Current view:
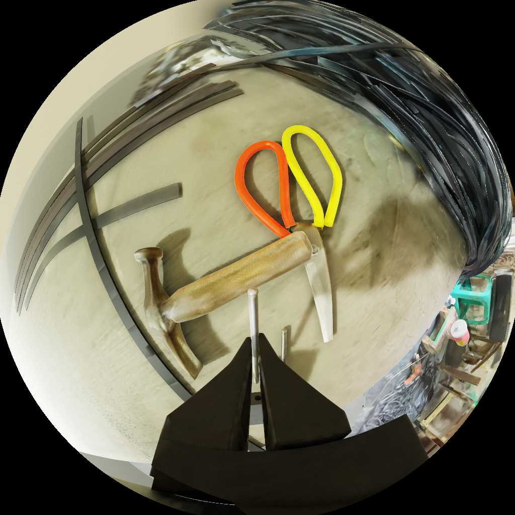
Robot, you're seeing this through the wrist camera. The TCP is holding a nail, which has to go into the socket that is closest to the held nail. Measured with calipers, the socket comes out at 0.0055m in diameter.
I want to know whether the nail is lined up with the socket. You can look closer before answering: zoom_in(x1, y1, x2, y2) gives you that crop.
zoom_in(220, 330, 320, 430)
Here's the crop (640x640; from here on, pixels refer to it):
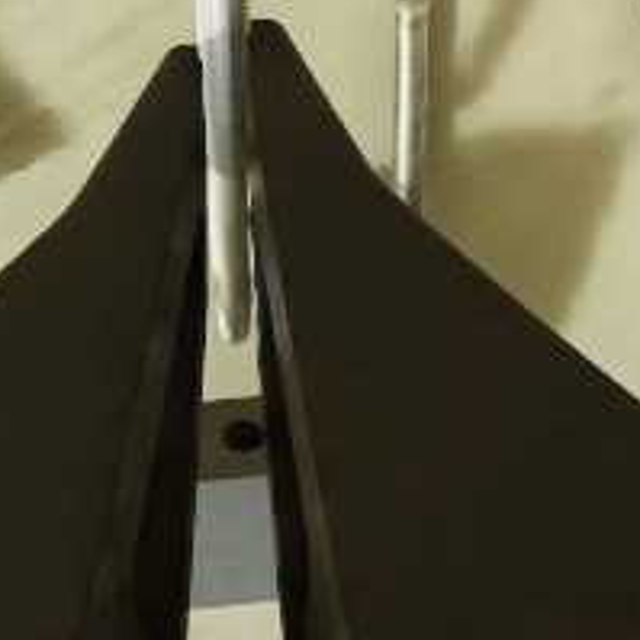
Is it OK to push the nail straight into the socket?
Not yet. Swing the nail's rear end 15° away from the viewer, pivoting on its leading end. Move the nail 0.6 mm to the right and 9.6 mm toward the viewer. Then slide it straight in.
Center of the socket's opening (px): (243, 435)
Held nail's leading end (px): (236, 334)
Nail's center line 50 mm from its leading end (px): (226, 114)
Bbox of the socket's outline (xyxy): [221, 420, 264, 451]
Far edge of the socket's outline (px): (242, 420)
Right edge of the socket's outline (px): (265, 435)
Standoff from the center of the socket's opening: 10.6 mm
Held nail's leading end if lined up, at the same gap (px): (242, 388)
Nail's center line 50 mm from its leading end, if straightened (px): (228, 29)
